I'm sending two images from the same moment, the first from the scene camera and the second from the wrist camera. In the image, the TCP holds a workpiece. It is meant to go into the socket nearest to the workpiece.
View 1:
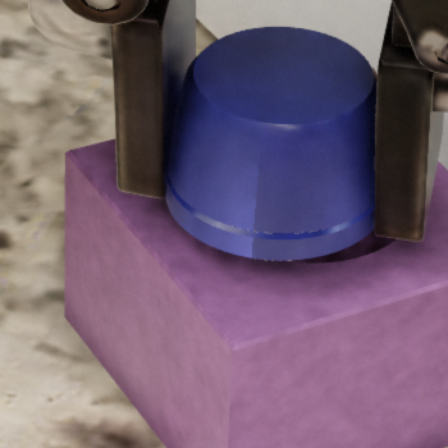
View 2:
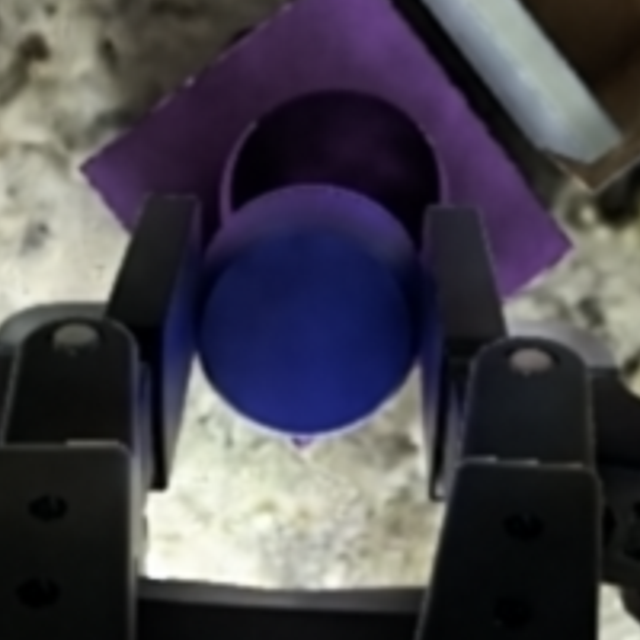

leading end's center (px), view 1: (276, 200)
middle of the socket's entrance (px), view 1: (306, 198)
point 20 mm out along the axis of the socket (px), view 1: (313, 85)
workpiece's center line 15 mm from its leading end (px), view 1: (280, 113)
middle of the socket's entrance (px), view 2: (334, 202)
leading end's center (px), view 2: (310, 297)
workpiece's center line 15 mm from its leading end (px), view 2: (307, 323)
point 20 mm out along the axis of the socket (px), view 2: (332, 223)
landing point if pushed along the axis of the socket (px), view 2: (312, 286)
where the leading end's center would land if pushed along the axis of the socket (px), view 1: (273, 242)
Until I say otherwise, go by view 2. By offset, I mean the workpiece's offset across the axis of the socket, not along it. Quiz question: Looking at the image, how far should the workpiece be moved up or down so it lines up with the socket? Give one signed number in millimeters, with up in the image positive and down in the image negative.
+12.2 mm
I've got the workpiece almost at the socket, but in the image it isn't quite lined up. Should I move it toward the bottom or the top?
top
